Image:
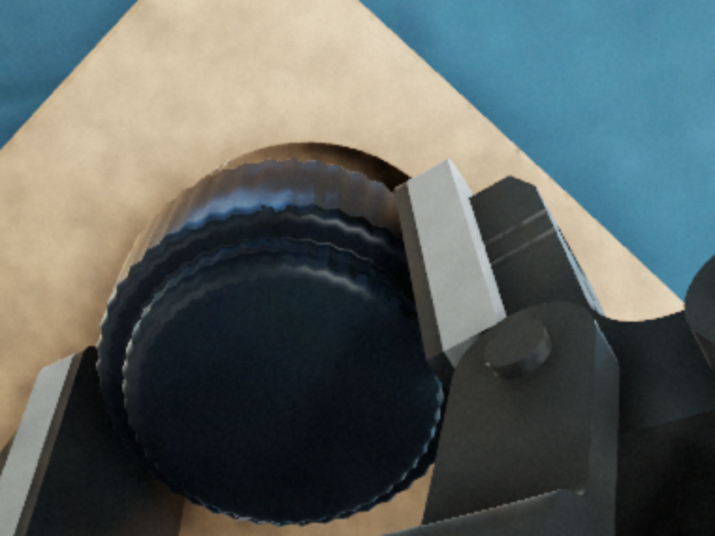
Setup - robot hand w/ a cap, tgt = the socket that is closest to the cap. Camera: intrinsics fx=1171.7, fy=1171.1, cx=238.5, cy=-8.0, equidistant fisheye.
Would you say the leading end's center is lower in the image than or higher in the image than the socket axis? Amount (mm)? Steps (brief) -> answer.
Leading end at [289, 317], socket at [306, 307]
Gap along the axis ≈ 8.7 mm
Pushed straight in, it lands at [292, 305]
Its miss has a component of 2.2 px up in the image
Scale that way ≈ 7.64 px/mm
Offset = 2.2 / 7.64 = 0.3 mm
=> Higher, 0.3 mm

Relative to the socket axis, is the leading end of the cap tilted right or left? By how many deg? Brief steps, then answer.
Leading end at [289, 317]
20 mm back along its center line: [279, 404]
If it were straight, that would be at [281, 350]
The difference has a component of 2.2 px left
At about 9.6 px/mm, that's 2.2 / 9.6 = 0.2 mm
Its tail end leans asin(0.2 / 20) = 1° that way, so its leading end points right
=> Right, 1 degree

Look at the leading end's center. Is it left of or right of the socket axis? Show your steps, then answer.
Leading end at [289, 317], socket at [306, 307]
Gap along the axis ≈ 8.7 mm
Pushed straight in, it lands at [292, 305]
Its miss has a component of 14.0 px left
Scale that way ≈ 7.84 px/mm
Offset = 14.0 / 7.84 = 1.8 mm
=> Left

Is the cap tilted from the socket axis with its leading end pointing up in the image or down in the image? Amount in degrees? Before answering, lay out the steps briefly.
Leading end at [289, 317]
20 mm back along its center line: [279, 404]
If it were straight, that would be at [281, 350]
The difference has a component of 56.1 px down in the image
At about 9.19 px/mm, that's 56.1 / 9.19 = 6.1 mm
Its tail end leans asin(6.1 / 20) = 18° that way, so its leading end points up in the image
=> Up, 18 degrees

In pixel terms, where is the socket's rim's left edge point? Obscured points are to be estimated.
[140, 305]

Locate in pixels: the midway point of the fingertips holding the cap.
[283, 354]

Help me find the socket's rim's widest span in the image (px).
333 px

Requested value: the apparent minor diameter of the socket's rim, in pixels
322 px

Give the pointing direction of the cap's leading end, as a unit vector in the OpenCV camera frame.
[0.09, -0.21, 0.97]

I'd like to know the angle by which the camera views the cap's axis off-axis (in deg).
28 degrees

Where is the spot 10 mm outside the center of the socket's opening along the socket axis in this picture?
[304, 321]

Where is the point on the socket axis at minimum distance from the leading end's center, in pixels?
[304, 319]
